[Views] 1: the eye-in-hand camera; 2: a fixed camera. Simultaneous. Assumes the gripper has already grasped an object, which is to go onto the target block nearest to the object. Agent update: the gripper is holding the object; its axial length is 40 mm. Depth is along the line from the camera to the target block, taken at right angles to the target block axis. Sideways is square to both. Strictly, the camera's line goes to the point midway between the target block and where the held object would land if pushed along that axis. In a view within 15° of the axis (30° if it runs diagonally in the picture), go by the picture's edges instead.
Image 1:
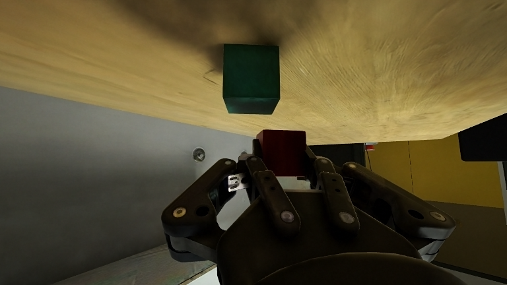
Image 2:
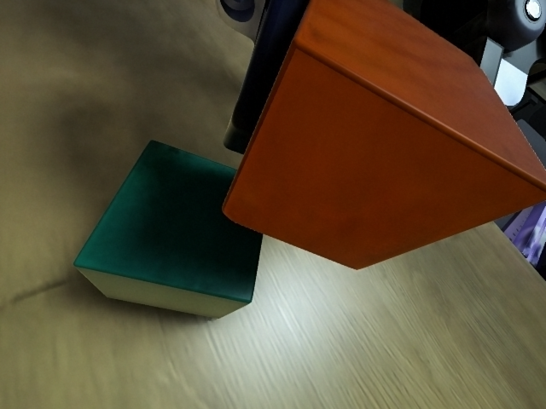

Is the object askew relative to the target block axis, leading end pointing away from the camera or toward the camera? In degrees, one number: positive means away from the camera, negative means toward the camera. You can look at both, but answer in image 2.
1
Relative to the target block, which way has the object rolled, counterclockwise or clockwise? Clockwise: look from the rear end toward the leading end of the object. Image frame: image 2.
clockwise
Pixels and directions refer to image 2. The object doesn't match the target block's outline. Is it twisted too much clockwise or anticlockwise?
clockwise
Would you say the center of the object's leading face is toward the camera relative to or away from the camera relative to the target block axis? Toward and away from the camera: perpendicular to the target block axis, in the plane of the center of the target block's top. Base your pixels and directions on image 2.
away
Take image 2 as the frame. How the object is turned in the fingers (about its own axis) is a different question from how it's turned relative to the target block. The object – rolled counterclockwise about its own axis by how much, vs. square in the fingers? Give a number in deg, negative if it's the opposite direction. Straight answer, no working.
-6
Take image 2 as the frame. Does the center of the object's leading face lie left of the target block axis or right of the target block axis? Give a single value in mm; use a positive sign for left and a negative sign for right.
-25.0
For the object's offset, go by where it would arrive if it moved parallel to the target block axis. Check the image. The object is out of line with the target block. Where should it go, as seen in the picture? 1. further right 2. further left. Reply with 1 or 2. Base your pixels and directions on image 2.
2
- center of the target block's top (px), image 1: (250, 107)
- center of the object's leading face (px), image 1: (278, 133)
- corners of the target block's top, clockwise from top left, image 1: (222, 97), (280, 99), (272, 114), (228, 114)
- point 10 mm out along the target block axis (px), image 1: (250, 117)
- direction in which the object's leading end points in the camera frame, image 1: [0.01, -0.99, 0.10]
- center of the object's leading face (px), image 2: (303, 187)
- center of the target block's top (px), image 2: (196, 212)
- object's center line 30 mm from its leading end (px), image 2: (377, 103)
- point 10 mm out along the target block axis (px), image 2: (200, 197)
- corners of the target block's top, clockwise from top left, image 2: (150, 136), (273, 180), (252, 304), (69, 265)
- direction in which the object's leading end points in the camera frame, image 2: [-0.37, 0.47, 0.80]
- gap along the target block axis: 26.0 mm
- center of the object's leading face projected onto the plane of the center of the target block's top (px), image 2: (270, 223)
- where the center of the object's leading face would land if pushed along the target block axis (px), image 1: (278, 106)
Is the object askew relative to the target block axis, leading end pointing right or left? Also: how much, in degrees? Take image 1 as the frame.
0°
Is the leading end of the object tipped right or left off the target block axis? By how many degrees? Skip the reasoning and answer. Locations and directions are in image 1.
0°
